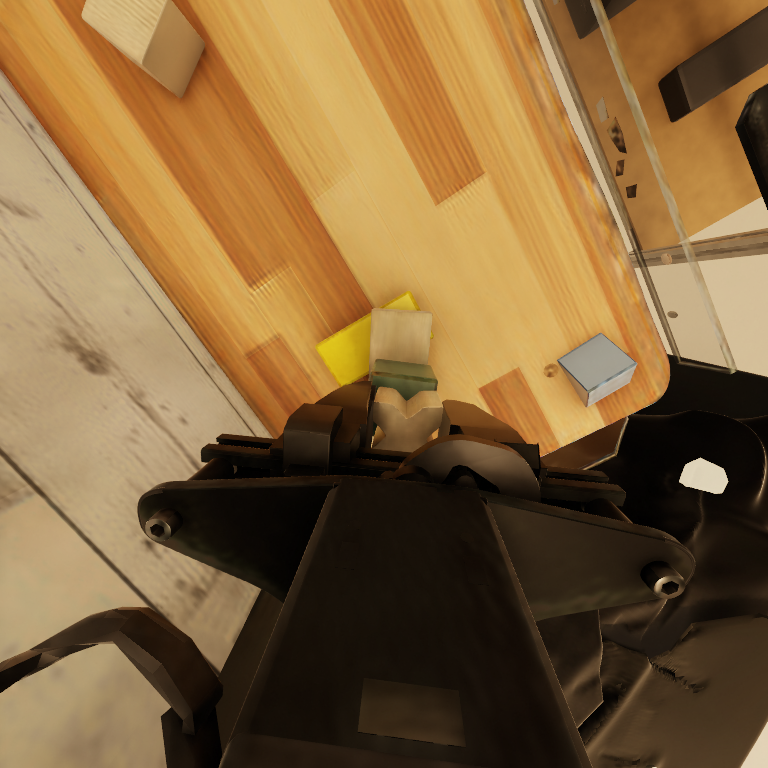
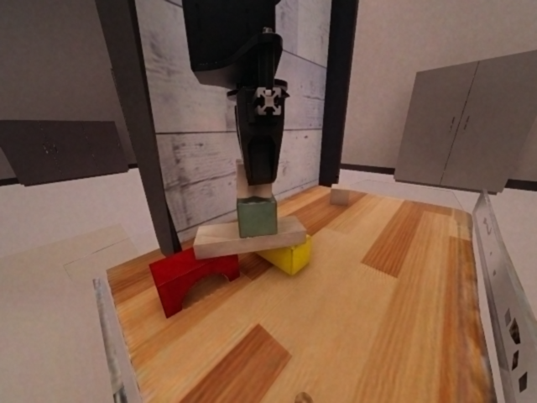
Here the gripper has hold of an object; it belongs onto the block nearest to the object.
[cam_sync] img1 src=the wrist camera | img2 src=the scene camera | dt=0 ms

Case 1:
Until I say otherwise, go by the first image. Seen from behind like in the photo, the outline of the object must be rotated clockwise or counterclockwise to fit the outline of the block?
clockwise
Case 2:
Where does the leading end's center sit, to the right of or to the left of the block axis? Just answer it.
right
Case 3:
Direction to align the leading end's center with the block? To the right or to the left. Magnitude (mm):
left, 2.2 mm
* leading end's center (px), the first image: [405, 416]
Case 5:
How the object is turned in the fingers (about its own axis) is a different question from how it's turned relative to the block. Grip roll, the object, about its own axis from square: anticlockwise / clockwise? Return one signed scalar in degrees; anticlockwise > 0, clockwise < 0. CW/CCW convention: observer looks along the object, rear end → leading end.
0
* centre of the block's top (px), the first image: [399, 409]
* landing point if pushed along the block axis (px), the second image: [253, 197]
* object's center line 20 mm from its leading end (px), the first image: [405, 433]
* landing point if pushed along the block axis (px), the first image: [404, 413]
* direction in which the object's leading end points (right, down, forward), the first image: [0.06, -0.21, 0.98]
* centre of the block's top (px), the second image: [255, 195]
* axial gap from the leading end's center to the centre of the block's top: 3.2 mm
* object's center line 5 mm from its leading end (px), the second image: [253, 187]
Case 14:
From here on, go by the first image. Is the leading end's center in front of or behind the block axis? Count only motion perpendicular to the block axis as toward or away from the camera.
behind
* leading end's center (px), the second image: [253, 193]
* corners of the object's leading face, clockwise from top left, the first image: [378, 385], [437, 390], [430, 447], [374, 441]
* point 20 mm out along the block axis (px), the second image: [254, 170]
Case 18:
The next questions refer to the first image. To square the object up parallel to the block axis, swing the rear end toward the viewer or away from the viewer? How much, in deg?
away, 4°
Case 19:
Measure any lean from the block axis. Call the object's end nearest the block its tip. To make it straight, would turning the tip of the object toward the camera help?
Yes
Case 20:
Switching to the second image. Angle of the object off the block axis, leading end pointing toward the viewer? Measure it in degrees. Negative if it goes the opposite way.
+1
